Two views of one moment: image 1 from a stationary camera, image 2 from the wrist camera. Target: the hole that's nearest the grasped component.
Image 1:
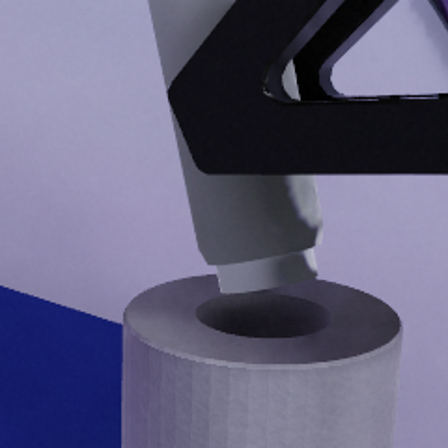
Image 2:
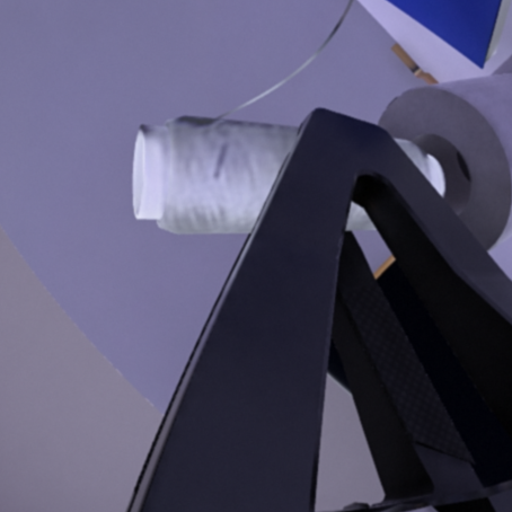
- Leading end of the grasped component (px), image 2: (421, 186)
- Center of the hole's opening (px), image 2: (433, 177)
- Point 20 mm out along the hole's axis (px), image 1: (269, 182)
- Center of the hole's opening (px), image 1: (263, 314)
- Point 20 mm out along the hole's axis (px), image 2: (368, 204)
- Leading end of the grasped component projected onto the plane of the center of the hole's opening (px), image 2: (435, 180)
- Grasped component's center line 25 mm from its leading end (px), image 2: (320, 181)
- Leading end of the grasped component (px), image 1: (269, 284)
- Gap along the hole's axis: 4.8 mm
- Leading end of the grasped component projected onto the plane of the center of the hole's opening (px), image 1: (268, 315)
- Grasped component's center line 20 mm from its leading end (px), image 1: (243, 148)

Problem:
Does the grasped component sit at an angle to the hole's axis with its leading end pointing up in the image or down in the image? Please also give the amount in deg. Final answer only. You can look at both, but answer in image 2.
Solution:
18 degrees down

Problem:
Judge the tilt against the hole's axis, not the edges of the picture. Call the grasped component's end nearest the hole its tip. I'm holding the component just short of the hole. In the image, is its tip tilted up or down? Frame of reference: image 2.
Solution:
Down
